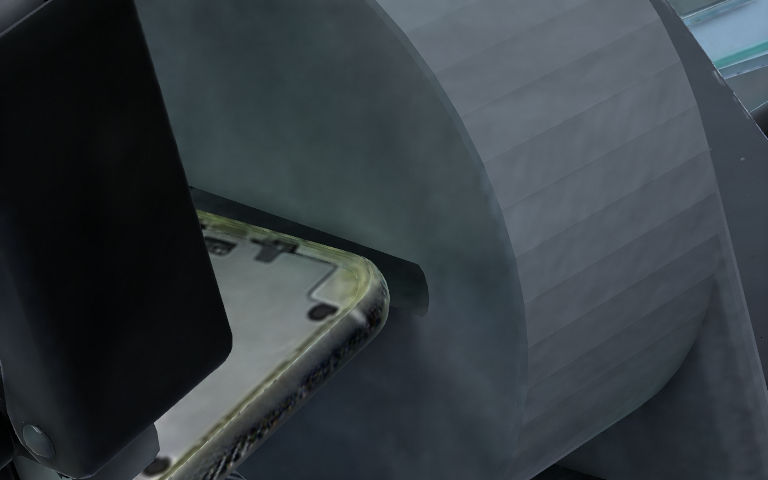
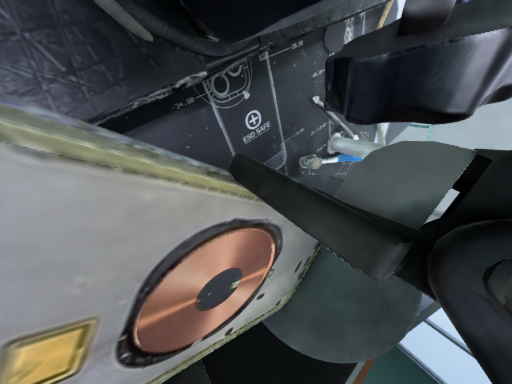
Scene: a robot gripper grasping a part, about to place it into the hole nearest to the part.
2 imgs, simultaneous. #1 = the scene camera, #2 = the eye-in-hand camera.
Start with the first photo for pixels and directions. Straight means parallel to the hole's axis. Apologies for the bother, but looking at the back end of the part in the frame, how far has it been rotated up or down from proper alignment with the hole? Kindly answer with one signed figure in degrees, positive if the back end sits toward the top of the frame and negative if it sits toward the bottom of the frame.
-12°

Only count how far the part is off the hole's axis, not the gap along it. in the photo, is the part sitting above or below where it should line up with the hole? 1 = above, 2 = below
1

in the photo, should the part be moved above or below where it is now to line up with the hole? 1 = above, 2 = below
2

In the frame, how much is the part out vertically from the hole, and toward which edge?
1.9 mm, toward the top edge
